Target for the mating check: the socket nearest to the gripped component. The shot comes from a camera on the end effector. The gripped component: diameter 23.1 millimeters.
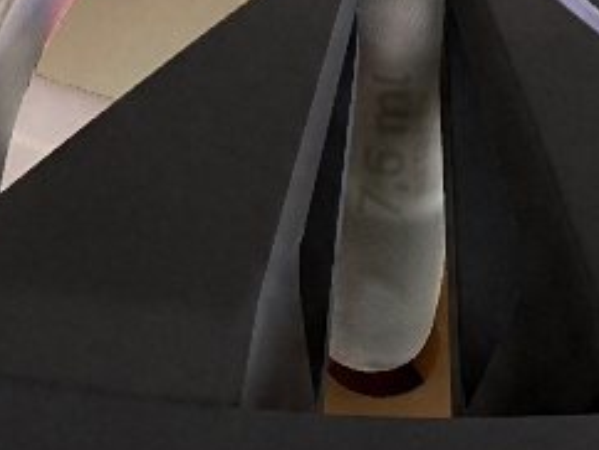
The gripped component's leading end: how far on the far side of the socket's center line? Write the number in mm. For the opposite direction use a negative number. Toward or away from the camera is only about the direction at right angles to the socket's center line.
-0.6
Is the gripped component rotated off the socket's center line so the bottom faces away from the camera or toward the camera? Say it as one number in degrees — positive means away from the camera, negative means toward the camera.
-7.8
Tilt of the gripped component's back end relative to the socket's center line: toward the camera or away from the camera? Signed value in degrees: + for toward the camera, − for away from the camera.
-7.8
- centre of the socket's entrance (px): (379, 342)
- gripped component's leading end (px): (370, 331)
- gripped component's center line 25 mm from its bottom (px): (378, 241)
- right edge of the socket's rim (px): (441, 348)
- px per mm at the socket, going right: 5.1
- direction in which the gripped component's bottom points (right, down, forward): [-0.09, 0.85, 0.53]
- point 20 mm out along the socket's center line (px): (386, 288)
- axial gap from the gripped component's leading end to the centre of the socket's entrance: 5.0 mm
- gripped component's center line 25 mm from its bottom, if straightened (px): (378, 257)
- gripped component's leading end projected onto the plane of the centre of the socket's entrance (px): (369, 344)
